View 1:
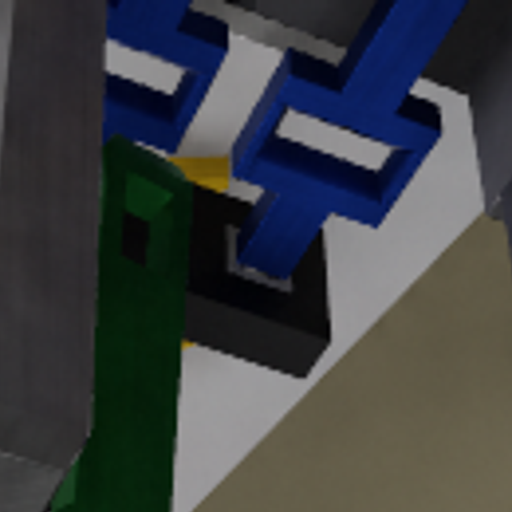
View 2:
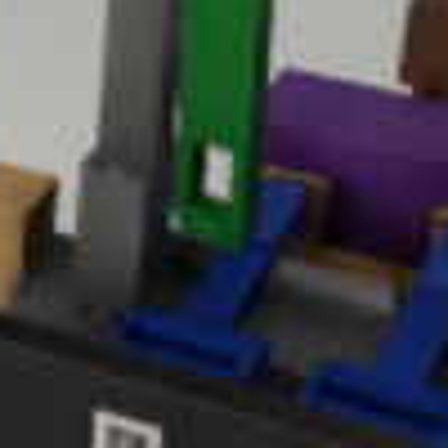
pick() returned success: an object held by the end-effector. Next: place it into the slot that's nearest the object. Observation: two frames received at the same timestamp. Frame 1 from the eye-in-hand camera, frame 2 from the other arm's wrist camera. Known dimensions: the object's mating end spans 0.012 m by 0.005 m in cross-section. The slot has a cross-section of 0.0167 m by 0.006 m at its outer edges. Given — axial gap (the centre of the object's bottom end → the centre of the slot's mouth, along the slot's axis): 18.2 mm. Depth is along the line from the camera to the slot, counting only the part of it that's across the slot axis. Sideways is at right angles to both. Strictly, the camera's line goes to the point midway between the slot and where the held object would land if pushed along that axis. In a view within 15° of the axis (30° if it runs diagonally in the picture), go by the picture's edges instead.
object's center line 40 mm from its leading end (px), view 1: (119,418)
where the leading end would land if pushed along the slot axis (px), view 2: (204,339)
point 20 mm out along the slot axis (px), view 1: (118,177)
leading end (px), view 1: (142,153)
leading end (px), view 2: (213,242)
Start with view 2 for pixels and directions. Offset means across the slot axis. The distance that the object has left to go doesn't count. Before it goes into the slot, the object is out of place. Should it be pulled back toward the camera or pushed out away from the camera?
Pulled back
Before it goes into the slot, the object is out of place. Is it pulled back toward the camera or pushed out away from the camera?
Pushed out
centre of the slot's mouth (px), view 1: (121,76)
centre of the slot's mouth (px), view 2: (187,344)
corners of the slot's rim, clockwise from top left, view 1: (66,27), (198,75), (174,122), (45,76)
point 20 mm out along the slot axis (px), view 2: (197,237)
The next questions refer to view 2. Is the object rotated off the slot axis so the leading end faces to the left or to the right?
right
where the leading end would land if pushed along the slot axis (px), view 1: (144,61)
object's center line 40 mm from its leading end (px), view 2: (226,30)
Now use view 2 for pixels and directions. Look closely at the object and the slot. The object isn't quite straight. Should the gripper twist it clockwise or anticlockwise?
anticlockwise
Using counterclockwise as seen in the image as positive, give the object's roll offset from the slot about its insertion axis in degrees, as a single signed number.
-10
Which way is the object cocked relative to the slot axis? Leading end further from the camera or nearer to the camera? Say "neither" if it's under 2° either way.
further
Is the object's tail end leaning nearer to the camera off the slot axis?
yes
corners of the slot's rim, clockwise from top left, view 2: (140,318), (250,349), (237,371), (125,338)
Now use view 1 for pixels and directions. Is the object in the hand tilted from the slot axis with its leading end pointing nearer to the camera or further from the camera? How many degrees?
nearer, 6°
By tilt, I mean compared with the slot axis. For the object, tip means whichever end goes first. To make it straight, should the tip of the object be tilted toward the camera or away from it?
The tip should be tilted 6° away from the camera.
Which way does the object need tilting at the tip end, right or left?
Left
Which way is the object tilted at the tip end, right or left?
Right
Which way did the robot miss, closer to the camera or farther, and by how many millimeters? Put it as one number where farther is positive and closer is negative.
-1.9 mm
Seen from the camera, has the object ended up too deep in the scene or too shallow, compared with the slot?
Too shallow
